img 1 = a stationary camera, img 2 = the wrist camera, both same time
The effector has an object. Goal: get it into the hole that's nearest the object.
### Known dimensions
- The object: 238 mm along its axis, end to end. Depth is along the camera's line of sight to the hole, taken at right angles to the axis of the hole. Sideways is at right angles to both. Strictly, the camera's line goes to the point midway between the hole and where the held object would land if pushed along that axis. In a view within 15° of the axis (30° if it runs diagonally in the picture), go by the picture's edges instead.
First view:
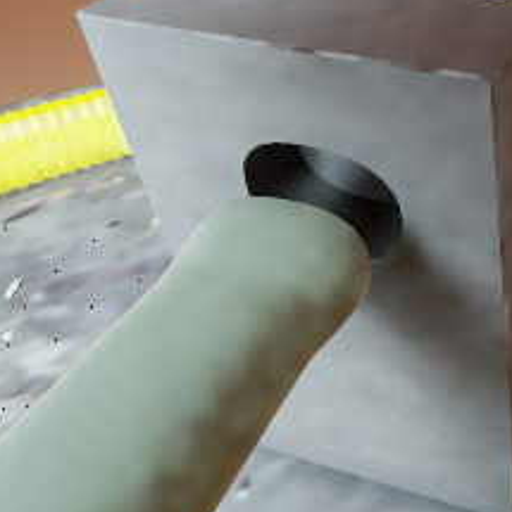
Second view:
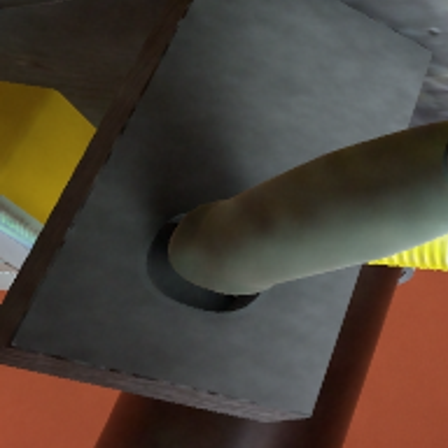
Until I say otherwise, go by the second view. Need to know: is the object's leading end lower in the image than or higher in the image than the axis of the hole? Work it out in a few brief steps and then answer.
Leading end at (225,250), hole at (212,261)
Gap along the axis ≈ 8.9 mm
Pushed straight in, it lands at (210,255)
Its miss has a component of 6.2 px up in the image
Scale that way ≈ 4.02 px/mm
Offset = 6.2 / 4.02 = 1.5 mm
Answer: higher
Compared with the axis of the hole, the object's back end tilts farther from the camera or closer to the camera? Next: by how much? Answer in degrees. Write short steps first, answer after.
Leading end at (225,250)
50 mm back along its center line: (303,224)
If it were straight, that would be at (330,212)
The difference has a component of 28.7 px closer to the camera
At about 4.77 px/mm, that's 28.7 / 4.77 = 6.0 mm
Its back end leans asin(6.0 / 50) = 7° that way, so its leading end points farther from the camera
Answer: closer, 7°
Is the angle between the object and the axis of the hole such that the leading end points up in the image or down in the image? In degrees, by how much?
up, 1°
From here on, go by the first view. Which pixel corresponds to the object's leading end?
(298,245)
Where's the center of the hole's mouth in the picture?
(322,202)
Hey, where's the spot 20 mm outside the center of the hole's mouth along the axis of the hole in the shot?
(245,290)
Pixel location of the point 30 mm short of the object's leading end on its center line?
(171,401)
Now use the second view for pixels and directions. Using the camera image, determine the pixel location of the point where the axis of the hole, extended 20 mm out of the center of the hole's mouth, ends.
(248,248)
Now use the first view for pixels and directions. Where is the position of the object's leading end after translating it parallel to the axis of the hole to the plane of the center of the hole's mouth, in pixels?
(329,209)
